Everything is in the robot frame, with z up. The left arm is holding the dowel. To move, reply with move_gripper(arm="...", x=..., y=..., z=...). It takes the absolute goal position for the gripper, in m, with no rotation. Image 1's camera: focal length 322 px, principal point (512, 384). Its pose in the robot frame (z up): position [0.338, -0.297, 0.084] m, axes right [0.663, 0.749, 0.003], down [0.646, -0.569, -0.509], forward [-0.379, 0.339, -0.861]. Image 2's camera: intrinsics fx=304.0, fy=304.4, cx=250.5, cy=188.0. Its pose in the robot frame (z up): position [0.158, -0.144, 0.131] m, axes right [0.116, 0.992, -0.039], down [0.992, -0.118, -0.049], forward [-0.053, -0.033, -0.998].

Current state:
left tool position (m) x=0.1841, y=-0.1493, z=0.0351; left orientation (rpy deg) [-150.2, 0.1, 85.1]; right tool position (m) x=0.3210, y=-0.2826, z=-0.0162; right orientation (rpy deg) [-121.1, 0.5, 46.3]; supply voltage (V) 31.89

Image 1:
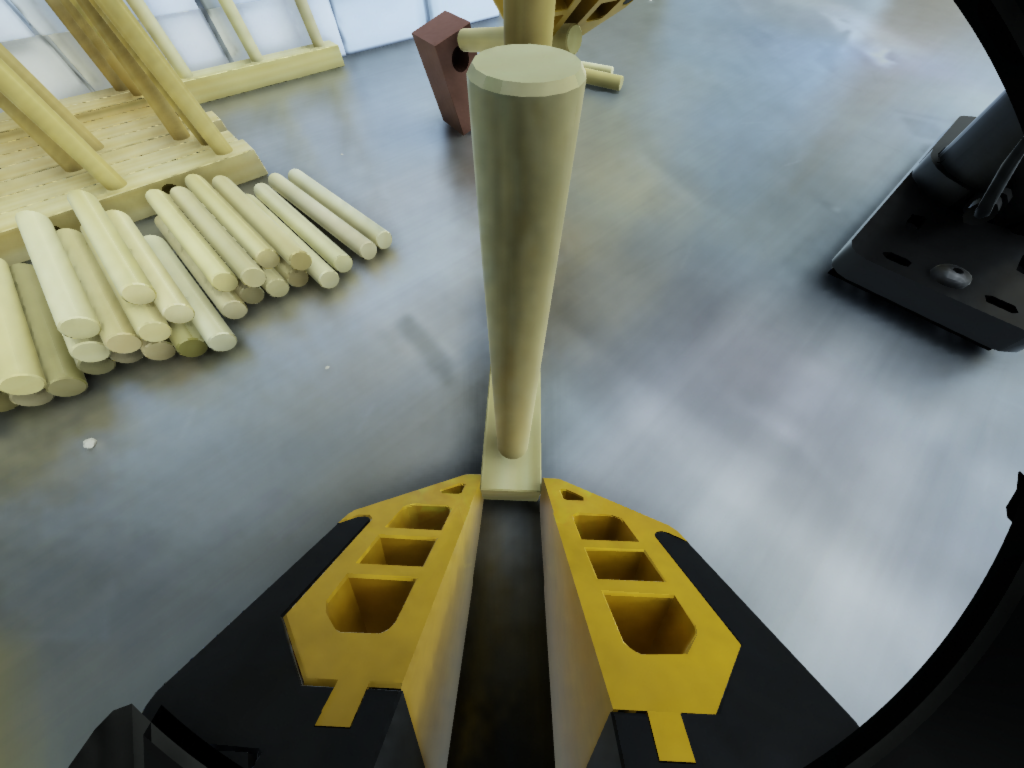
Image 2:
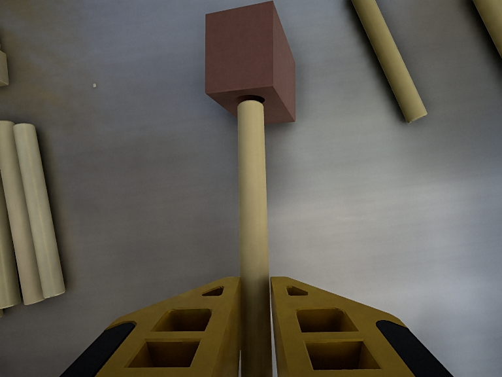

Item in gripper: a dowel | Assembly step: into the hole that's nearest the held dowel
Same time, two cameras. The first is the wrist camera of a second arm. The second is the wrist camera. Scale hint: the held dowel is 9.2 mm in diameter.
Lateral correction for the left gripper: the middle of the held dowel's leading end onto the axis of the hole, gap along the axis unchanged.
move_gripper(arm="left", x=0.1840, y=-0.1499, z=0.0263)
